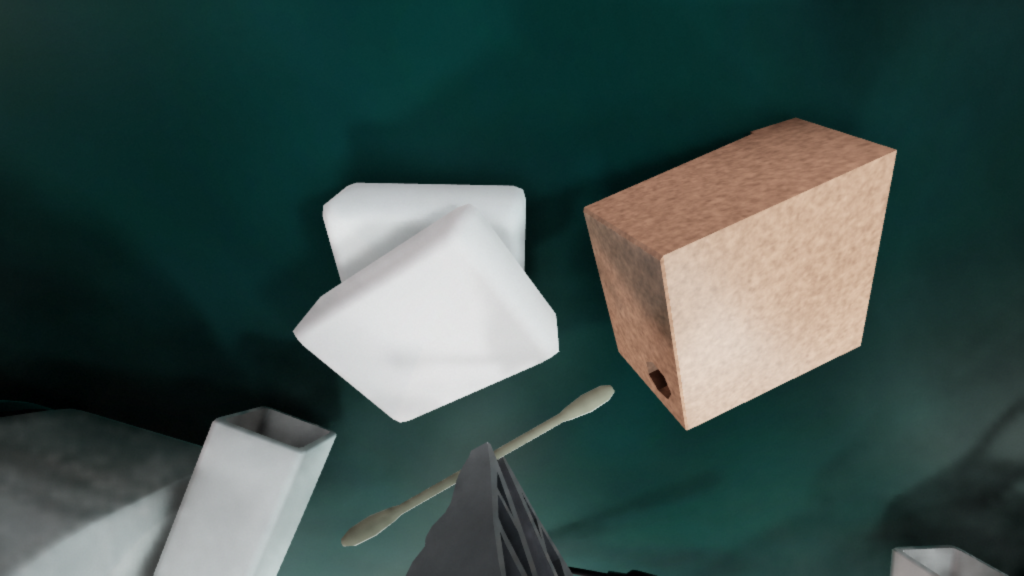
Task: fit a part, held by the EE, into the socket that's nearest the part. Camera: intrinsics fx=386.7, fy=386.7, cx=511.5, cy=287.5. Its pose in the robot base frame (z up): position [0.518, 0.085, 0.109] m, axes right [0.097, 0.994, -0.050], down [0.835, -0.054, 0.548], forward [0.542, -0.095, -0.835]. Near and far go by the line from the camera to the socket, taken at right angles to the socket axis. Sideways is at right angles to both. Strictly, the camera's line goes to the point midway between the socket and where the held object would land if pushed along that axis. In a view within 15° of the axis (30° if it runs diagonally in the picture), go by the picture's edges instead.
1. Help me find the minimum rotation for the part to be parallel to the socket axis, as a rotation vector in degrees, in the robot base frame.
[3, 0, -3]

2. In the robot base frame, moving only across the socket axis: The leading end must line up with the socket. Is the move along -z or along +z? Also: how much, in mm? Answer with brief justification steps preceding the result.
Move down in the image ≈ 2.7 mm, along [0.56, 0.39, 0.73]
Move farther from the camera ≈ 2.5 mm, along [0.80, -0.03, -0.60]
z: 2.7 × 0.73 + 2.5 × -0.6 = 0.5 mm
Answer: 0.5 mm +z

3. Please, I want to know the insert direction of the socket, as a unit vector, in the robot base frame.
[-0.21, 0.92, -0.33]

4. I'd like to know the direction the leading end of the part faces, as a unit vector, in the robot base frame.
[-0.26, 0.89, -0.37]

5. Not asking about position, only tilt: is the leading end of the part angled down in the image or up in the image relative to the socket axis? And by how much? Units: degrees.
4° up

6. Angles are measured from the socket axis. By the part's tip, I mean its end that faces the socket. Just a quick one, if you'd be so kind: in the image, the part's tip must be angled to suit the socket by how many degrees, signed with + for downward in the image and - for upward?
+4°

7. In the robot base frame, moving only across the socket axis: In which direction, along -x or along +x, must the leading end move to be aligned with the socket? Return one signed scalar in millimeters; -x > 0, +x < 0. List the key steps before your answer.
Move down in the image ≈ 2.7 mm, along [0.56, 0.39, 0.73]
Move farther from the camera ≈ 2.5 mm, along [0.80, -0.03, -0.60]
x: 2.7 × 0.56 + 2.5 × 0.8 = 3.5 mm
Answer: -3.5

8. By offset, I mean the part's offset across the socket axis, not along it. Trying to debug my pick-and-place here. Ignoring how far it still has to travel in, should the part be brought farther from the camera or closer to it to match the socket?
Farther

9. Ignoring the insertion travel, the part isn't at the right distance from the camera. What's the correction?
Move it farther from the camera.
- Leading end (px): (612, 388)
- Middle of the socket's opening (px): (658, 379)
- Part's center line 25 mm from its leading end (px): (521, 440)
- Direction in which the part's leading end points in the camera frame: [0.88, -0.47, 0.08]

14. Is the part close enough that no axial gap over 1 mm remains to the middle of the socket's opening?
No
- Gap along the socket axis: 11.7 mm
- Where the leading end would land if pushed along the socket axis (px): (655, 368)
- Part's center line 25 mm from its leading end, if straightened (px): (518, 433)
